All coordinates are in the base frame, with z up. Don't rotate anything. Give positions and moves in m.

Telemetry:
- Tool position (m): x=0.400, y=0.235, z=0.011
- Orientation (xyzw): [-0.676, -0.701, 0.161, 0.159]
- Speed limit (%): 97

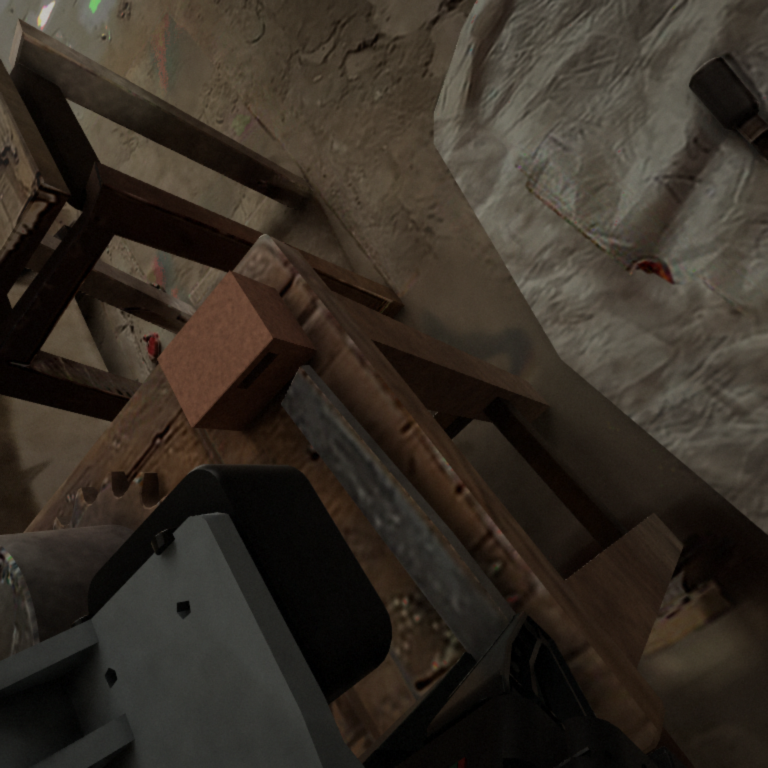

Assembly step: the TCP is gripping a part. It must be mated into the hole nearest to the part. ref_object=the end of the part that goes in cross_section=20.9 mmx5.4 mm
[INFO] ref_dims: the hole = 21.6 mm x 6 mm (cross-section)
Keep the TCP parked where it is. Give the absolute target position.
x=0.400, y=0.235, z=0.011
